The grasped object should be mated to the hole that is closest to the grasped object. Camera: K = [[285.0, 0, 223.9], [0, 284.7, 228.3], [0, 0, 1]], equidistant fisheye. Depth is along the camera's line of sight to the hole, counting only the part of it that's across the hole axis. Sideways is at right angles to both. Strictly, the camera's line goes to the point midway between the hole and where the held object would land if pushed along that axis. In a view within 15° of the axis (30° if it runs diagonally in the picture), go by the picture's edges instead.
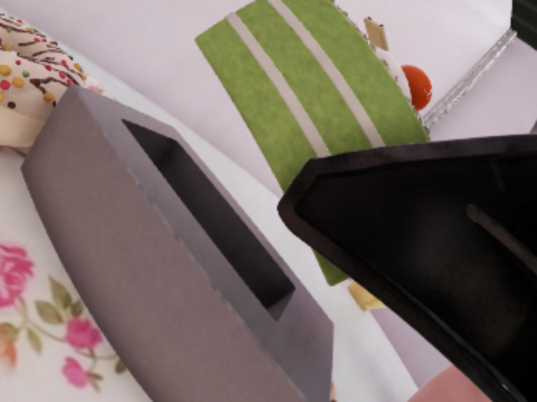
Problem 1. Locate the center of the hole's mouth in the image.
(213, 207)
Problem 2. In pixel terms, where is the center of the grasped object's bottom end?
(270, 156)
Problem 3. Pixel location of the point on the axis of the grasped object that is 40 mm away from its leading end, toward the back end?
(406, 84)
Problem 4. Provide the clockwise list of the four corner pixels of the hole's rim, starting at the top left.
(119, 117), (176, 140), (296, 287), (277, 324)
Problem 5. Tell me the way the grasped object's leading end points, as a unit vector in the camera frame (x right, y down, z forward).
[-0.83, 0.44, 0.34]
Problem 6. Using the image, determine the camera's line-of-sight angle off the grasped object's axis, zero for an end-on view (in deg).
85.4°
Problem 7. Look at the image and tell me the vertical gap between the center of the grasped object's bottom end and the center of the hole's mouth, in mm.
21.1 mm
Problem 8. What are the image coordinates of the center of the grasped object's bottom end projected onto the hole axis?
(270, 155)
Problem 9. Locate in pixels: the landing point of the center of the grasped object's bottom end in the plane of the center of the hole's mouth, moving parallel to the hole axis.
(209, 212)
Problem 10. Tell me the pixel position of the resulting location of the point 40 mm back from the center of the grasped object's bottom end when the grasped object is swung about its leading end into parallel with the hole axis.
(382, 56)
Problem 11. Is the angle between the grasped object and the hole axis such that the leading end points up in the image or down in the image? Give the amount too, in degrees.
up, 13.1°
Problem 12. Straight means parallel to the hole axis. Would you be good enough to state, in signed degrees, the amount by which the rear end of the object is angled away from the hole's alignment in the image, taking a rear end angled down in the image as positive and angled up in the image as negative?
+13.1°
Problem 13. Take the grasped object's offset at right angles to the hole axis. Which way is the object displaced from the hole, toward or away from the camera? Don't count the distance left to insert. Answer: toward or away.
toward
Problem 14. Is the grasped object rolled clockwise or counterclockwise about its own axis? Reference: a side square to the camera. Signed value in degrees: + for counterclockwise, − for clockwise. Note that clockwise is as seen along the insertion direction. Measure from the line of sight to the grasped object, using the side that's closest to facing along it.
-12.0
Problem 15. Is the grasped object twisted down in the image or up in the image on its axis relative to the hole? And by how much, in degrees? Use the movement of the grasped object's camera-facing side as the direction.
down, 3.4°
